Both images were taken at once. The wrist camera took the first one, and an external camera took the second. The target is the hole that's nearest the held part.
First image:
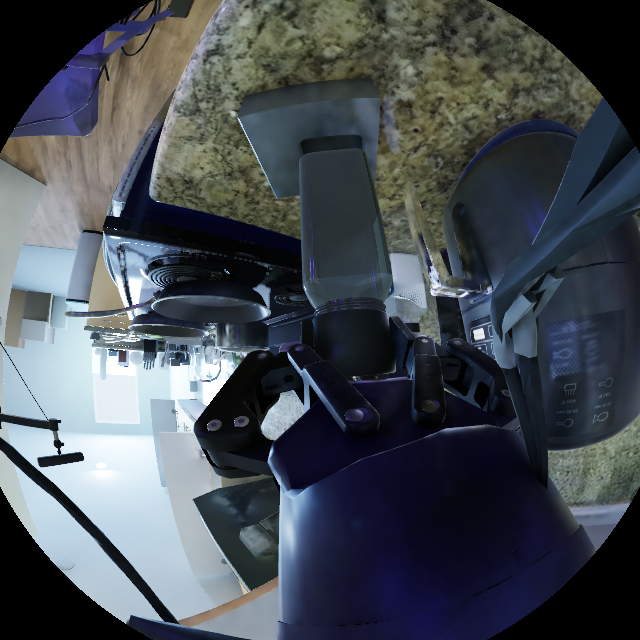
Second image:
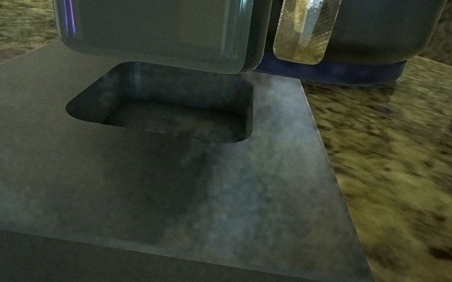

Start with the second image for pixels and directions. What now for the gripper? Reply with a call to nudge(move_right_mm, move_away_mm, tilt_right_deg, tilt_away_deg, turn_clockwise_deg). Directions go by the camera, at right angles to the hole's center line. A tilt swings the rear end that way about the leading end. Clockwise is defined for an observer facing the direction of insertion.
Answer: nudge(-0.1, 0.0, 1, -2, -1)

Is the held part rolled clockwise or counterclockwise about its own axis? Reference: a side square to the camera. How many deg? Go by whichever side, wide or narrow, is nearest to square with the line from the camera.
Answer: 13° clockwise

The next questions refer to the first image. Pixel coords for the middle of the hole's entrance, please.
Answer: (333, 158)

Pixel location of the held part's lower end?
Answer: (334, 171)

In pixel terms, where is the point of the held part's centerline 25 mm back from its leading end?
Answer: (337, 190)

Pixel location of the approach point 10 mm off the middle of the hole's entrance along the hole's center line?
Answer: (334, 165)

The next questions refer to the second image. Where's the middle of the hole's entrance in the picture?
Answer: (174, 93)

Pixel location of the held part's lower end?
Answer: (177, 47)

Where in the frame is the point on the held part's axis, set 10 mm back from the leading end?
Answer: (179, 15)

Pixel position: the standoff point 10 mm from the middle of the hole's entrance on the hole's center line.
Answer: (176, 66)

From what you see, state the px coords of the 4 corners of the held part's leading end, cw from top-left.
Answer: (54, 54), (129, 24), (257, 42), (255, 82)

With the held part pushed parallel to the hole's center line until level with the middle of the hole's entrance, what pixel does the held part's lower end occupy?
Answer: (175, 93)

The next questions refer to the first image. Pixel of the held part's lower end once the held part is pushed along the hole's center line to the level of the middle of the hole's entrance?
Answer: (333, 159)
